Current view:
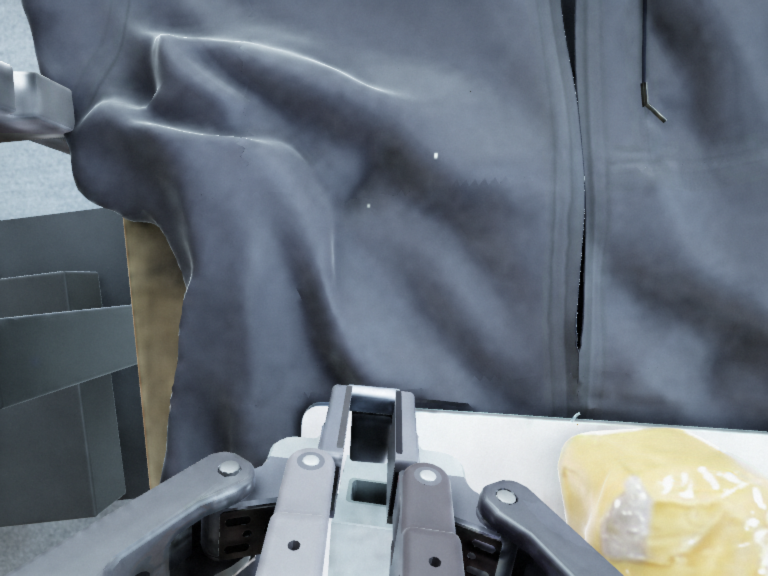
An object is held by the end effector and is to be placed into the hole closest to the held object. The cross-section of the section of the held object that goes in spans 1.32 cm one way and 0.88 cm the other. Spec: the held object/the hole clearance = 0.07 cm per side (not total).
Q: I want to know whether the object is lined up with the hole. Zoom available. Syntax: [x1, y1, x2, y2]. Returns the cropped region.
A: [290, 390, 450, 550]
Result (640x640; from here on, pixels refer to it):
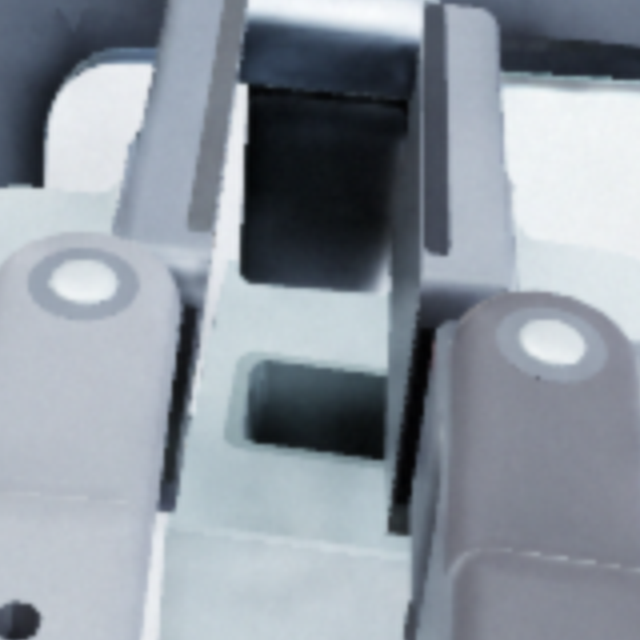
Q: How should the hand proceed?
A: Tilt the object's back end 2° toward the camera, pivoting on its leading end. Twist it 3° clockwise, as seen from its back end. Shift the object 2.1 mm right. Then push it straight in.
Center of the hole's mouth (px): [327, 409]
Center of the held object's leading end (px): [316, 265]
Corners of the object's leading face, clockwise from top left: [243, 227], [394, 240], [392, 305], [234, 291]
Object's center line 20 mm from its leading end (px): [332, 61]
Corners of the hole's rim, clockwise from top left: [252, 357], [414, 379], [405, 464], [235, 441]
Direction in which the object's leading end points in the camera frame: [-0.08, 0.94, 0.34]
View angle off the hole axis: 47°
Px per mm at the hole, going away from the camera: 8.4
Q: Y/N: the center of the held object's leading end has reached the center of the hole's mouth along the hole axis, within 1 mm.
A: No
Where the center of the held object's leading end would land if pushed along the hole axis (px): [302, 408]
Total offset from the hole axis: 2.1 mm
